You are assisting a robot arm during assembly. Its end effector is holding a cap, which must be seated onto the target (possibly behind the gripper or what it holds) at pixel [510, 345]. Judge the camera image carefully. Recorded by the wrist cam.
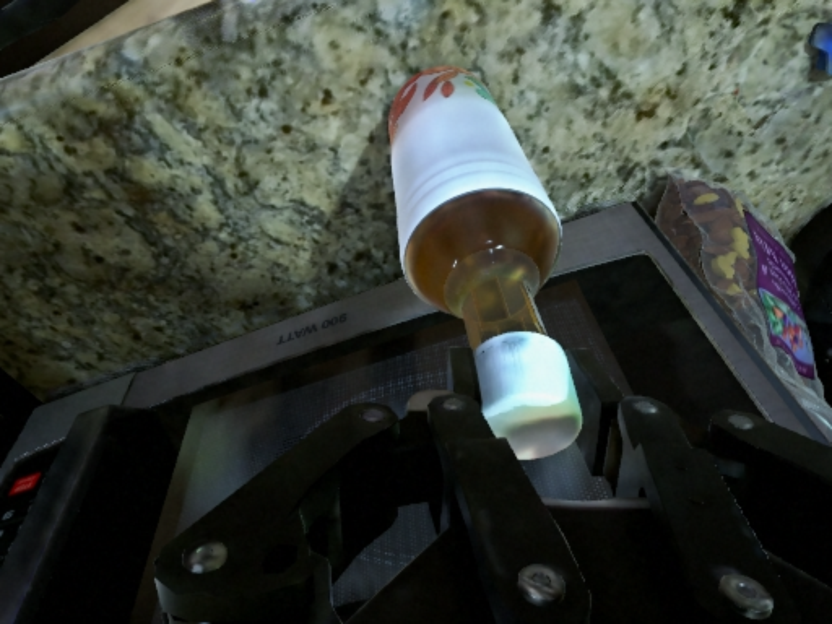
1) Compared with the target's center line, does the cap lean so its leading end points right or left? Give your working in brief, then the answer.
Leading end at (517, 366)
20 mm back along its center line: (524, 419)
If it were straight, that would be at (533, 418)
The difference has a component of 8.0 px left
At about 3.59 px/mm, that's 8.0 / 3.59 = 2.2 mm
Its tail end leans asin(2.2 / 20) = 6° that way, so its leading end points right
Answer: right
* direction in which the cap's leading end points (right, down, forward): [0.03, -0.66, 0.75]
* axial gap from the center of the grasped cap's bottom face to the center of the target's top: 9.6 mm
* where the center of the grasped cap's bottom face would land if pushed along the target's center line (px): (510, 345)
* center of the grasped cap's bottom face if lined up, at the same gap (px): (516, 366)
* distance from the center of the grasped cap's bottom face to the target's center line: 0.1 mm
